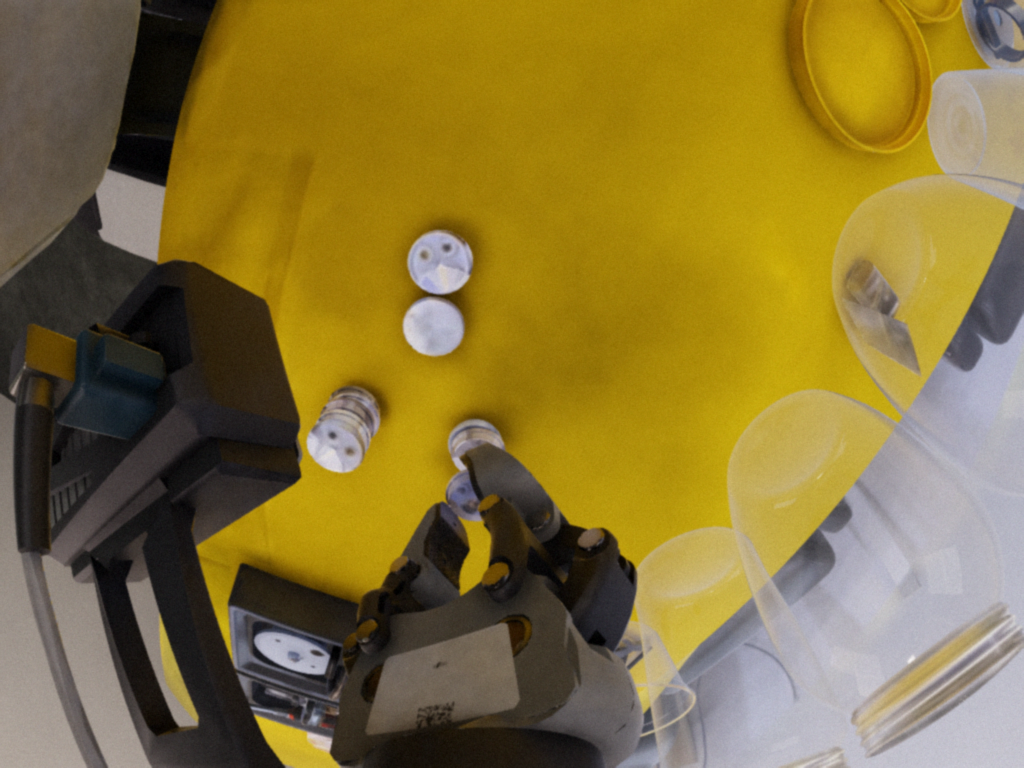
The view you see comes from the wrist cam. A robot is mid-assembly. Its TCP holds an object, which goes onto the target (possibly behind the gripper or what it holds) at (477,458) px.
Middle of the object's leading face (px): (475, 491)
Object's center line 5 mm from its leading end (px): (476, 498)
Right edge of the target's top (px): (502, 459)
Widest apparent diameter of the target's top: 50 px
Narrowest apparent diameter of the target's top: 39 px
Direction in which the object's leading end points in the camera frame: [-0.10, -0.41, 0.91]
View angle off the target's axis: 38°
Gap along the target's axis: 21 mm
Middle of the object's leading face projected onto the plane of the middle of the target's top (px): (477, 460)
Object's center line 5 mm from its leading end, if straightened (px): (475, 499)
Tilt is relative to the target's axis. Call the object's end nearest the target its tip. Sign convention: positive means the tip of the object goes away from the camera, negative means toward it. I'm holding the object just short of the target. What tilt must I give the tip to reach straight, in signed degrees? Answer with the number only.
-5
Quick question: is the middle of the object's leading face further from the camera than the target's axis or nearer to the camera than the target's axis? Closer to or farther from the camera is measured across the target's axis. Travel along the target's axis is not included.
Further
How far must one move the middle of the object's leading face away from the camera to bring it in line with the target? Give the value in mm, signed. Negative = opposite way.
-2
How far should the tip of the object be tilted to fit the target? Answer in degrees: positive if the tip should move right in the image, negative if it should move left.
+3°
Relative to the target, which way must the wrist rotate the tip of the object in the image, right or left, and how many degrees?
Right, 3 degrees
